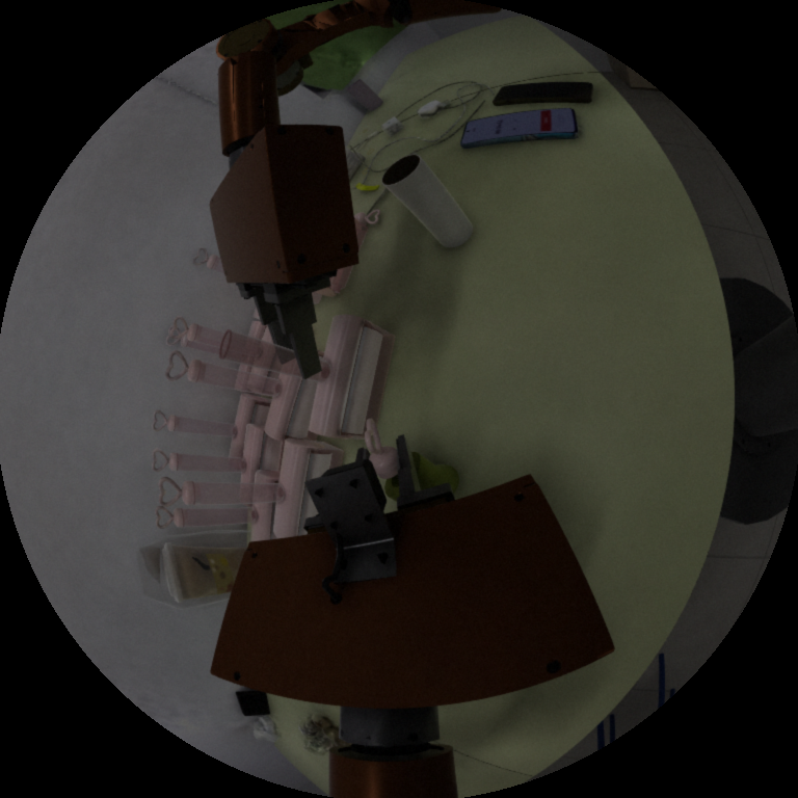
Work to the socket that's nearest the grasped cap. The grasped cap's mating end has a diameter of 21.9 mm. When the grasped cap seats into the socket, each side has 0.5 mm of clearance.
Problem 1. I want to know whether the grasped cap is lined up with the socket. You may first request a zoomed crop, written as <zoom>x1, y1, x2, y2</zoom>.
<zoom>330, 390, 440, 500</zoom>
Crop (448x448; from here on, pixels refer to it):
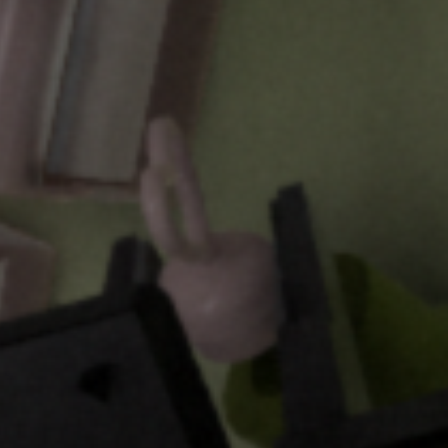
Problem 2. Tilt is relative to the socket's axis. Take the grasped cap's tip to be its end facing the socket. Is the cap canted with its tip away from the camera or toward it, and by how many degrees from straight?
Tip away from the camera, 17°
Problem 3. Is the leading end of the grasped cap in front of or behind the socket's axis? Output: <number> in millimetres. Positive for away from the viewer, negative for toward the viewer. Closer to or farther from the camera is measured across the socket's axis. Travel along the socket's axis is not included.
-2.2
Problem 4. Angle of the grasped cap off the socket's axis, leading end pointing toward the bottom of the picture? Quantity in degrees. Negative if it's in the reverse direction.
22
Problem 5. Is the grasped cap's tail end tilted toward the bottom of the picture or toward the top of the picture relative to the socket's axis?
up
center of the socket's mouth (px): (293,342)
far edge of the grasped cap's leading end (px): (219,302)
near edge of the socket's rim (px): (319,359)
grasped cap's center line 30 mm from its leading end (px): (174,194)
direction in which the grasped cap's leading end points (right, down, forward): [0.35, 0.83, 0.43]
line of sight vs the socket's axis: 63°
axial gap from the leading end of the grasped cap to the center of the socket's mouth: 11.3 mm
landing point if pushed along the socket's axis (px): (290,356)
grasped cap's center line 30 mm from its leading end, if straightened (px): (106,231)
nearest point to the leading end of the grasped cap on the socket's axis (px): (246,310)
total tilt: 28°
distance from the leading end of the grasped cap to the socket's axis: 3.2 mm
